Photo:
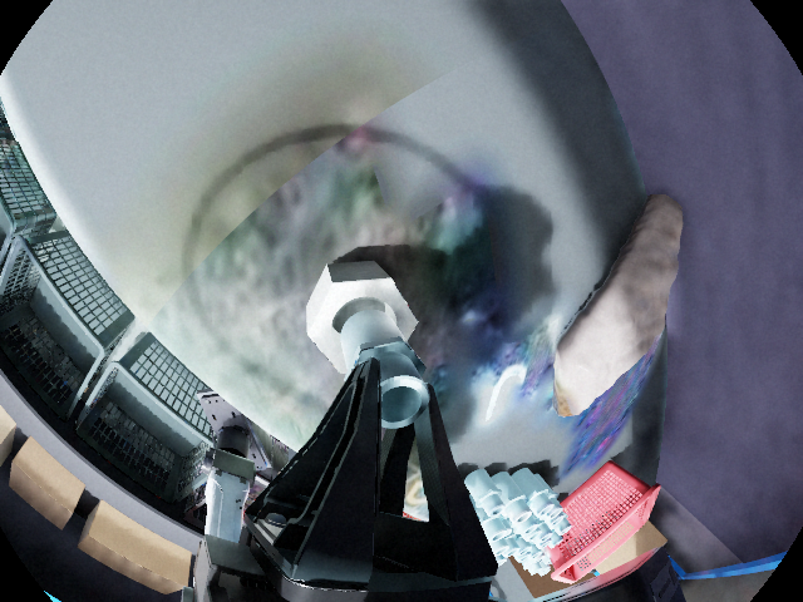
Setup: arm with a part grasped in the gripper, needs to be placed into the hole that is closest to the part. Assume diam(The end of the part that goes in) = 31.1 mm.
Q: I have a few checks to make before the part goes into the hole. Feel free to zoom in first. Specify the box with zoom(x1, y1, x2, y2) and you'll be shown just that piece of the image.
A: zoom(300, 270, 460, 430)
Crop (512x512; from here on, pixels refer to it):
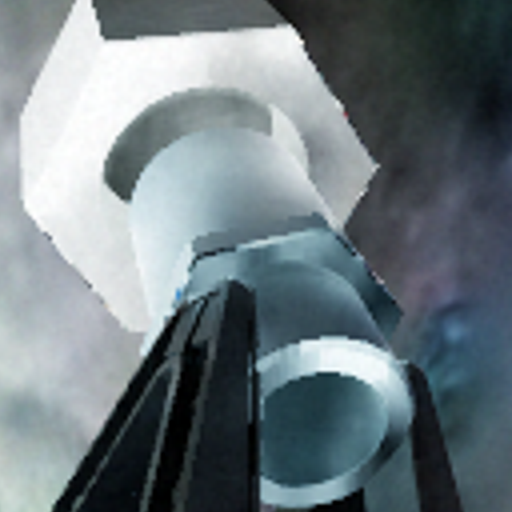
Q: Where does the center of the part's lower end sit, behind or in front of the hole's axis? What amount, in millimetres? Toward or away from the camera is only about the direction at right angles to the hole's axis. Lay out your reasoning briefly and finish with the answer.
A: Leading end at (220, 212), hole at (206, 187)
Gap along the axis ≈ 1.1 mm
Pushed straight in, it lands at (219, 209)
Its miss has a component of 25.1 px away from the viewer
Scale that way ≈ 5.29 px/mm
Offset = 25.1 / 5.29 = 4.7 mm
Final answer: behind, 4.7 mm
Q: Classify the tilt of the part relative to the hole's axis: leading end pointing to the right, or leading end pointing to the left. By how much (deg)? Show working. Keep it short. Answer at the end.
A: Leading end at (220, 212)
50 mm back along its center line: (293, 380)
If it were straight, that would be at (298, 377)
The difference has a component of 5.7 px to the left
At about 7.9 px/mm, that's 5.7 / 7.9 = 0.7 mm
Its back end leans asin(0.7 / 50) = 1° that way, so its leading end points to the right
Final answer: right, 1 degree
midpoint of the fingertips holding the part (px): (299, 347)
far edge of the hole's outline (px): (244, 271)
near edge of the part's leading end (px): (186, 134)
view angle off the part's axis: 28 degrees
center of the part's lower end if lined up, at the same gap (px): (207, 190)
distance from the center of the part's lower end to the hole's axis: 4.8 mm
